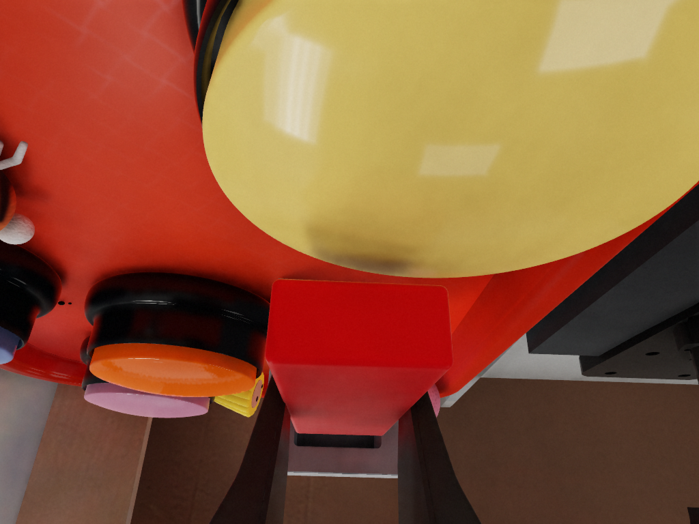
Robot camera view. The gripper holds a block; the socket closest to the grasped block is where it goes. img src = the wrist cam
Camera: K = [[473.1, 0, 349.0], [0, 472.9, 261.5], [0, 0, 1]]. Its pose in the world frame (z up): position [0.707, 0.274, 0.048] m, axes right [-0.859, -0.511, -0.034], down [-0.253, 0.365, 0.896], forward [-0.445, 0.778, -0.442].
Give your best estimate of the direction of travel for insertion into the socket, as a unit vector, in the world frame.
[-0.46, 0.89, 0.00]

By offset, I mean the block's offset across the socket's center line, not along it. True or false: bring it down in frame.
True

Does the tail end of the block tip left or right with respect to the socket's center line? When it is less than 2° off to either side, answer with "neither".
neither

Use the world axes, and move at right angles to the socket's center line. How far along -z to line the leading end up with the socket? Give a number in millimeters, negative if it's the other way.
-1.6

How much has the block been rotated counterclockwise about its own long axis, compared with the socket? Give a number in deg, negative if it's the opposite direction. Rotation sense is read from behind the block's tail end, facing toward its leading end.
0

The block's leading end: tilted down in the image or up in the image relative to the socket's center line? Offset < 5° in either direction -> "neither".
neither
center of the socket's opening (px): [338, 423]
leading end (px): [340, 412]
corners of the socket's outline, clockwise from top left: [296, 399], [381, 402], [381, 448], [293, 445]
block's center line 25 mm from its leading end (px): [343, 398]
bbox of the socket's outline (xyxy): [293, 399, 381, 448]
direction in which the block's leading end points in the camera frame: [-0.05, 0.44, 0.90]
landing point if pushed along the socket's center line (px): [338, 419]
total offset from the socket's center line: 1.6 mm
